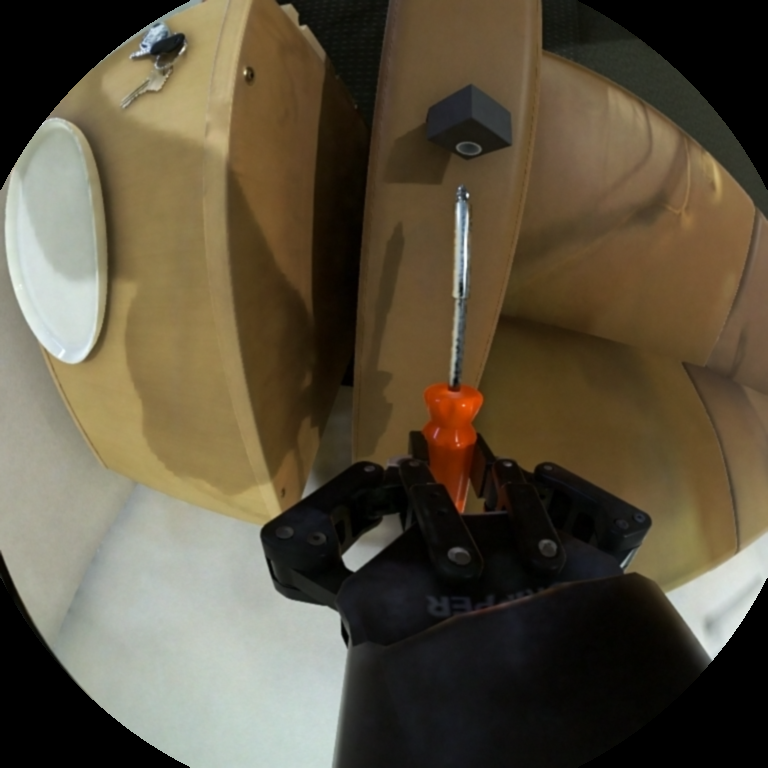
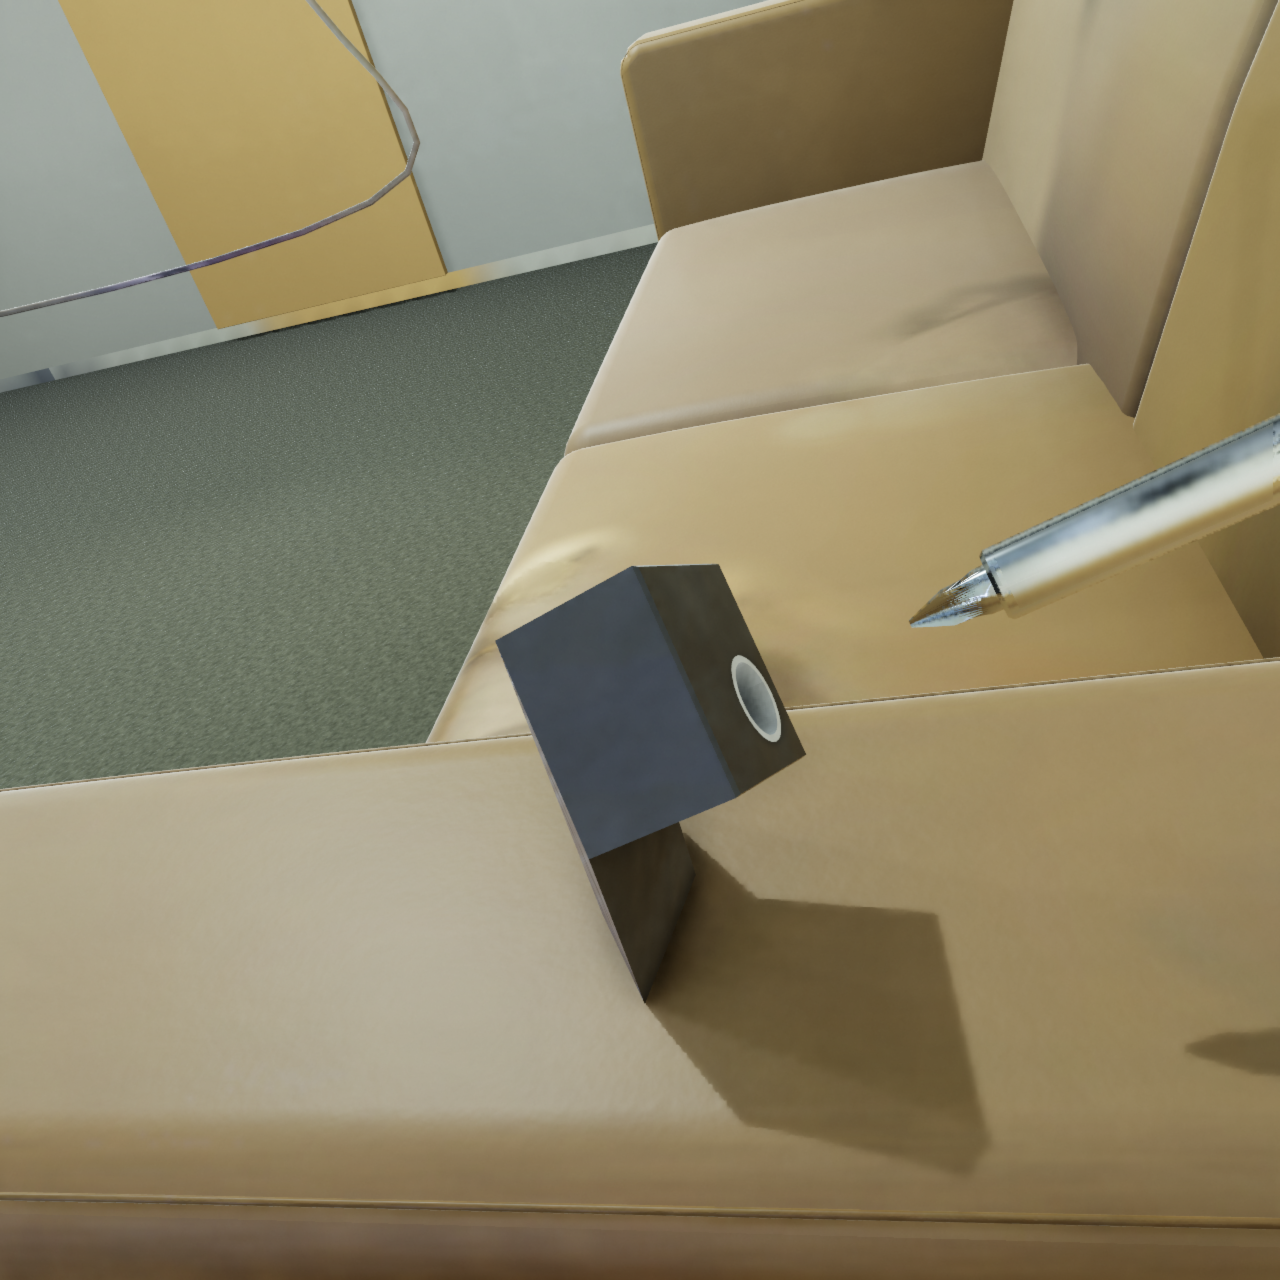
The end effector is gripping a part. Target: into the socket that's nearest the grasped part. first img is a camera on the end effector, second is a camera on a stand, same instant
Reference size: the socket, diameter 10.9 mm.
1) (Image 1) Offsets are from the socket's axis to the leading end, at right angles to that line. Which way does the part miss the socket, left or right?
left
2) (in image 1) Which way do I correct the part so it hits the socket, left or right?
right
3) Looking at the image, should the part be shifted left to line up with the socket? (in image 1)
No
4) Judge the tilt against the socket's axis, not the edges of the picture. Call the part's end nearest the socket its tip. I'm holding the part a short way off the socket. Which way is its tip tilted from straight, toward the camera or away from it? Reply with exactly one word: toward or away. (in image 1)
toward
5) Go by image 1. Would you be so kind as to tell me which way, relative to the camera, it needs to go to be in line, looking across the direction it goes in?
Away from the camera
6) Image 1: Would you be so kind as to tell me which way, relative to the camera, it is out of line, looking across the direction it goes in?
Toward the camera
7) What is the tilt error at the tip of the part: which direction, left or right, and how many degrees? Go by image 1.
Left, 3°
